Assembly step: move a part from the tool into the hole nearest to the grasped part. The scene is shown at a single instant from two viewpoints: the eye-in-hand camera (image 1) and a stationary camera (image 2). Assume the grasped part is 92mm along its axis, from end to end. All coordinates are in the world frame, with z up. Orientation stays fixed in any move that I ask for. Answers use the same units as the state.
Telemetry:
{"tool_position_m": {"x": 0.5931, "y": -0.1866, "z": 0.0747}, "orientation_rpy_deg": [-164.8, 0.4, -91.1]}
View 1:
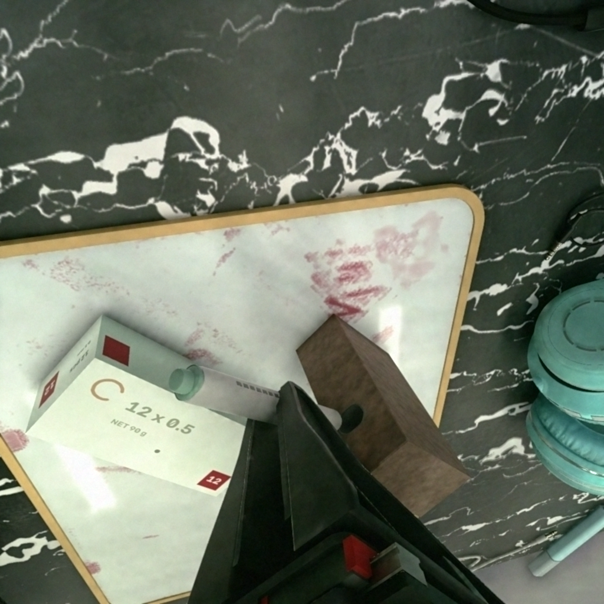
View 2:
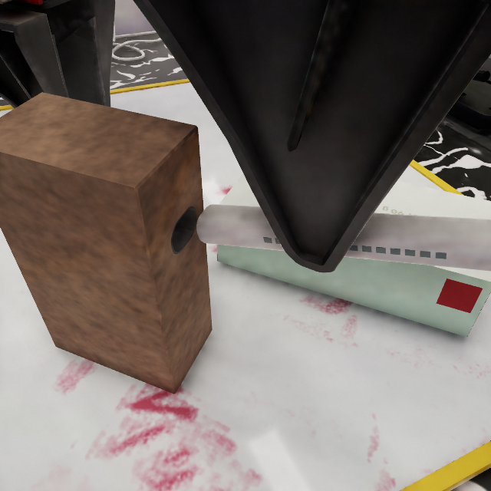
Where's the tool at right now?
{"x": 0.5931, "y": -0.1866, "z": 0.0747}
